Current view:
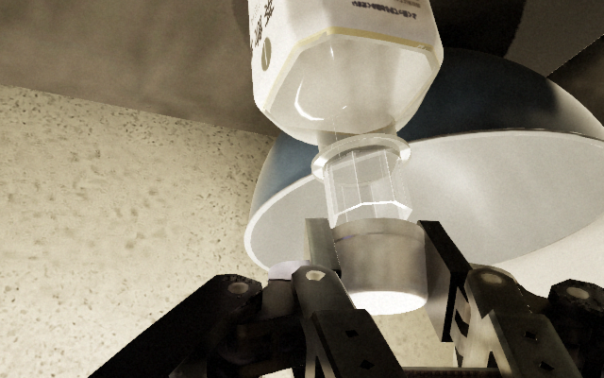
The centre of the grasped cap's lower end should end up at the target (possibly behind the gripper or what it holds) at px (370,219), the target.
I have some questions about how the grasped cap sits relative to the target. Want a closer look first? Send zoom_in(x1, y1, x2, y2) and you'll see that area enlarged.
zoom_in(280, 170, 440, 330)
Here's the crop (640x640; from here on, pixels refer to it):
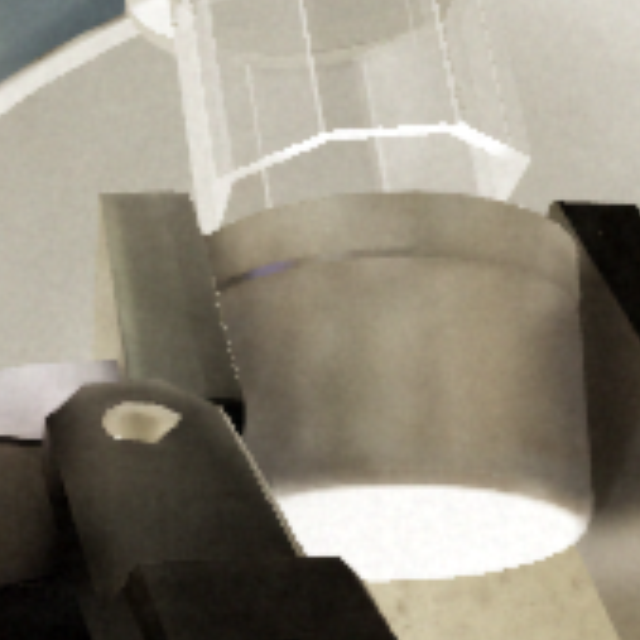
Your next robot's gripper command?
Swing the grasped cap's tail end 5.6° right, pivoting on its leading end. Move the grasped cap 4.7 mm to the near side. Then guide it straight on.
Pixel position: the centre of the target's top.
(362, 197)
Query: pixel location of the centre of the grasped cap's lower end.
(374, 267)
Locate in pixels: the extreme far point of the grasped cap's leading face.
(385, 335)
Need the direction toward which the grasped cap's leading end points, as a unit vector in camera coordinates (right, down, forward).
[0.00, -0.89, 0.45]
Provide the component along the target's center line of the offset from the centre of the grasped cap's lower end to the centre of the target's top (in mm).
4.2
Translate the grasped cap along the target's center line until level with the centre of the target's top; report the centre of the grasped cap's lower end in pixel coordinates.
(365, 218)
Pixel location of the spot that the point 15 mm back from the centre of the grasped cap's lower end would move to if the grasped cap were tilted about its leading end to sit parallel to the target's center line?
(405, 451)
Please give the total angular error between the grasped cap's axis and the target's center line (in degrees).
5.8
